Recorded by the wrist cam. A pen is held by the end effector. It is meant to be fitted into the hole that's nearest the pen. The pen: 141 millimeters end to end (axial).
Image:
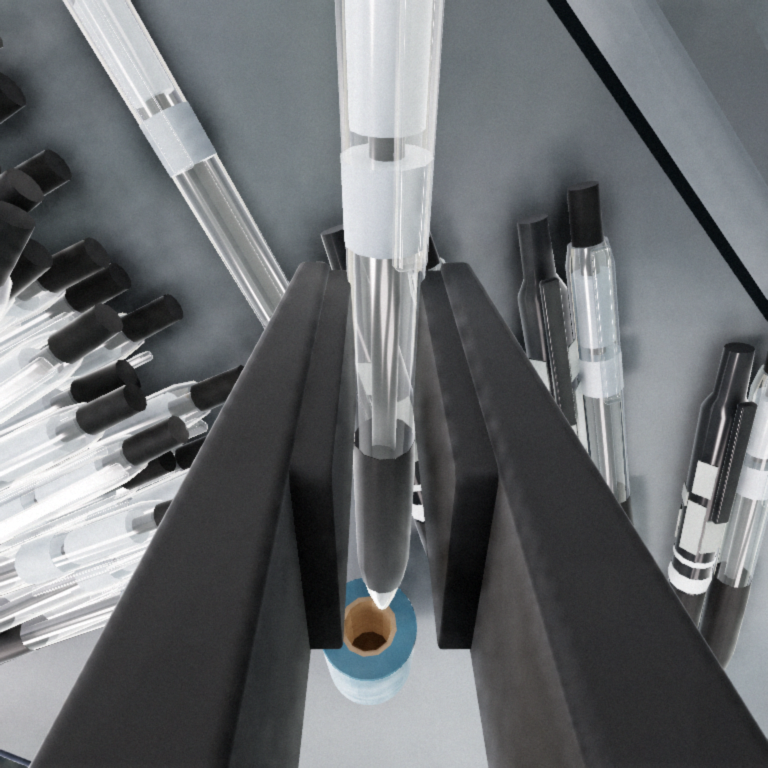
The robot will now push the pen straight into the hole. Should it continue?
No. Tilt the pen's tail end 10° to the near side, pivoting on its leading end. Move the pen 4 mm left. Then slide it straight in.
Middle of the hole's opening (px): (368, 625)
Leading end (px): (382, 605)
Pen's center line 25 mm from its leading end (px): (383, 545)
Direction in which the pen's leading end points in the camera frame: [-0.01, 0.77, 0.64]
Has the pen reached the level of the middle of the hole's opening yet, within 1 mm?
No
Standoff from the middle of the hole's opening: 16 mm
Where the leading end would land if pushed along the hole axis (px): (382, 625)
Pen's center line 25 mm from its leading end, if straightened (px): (382, 564)
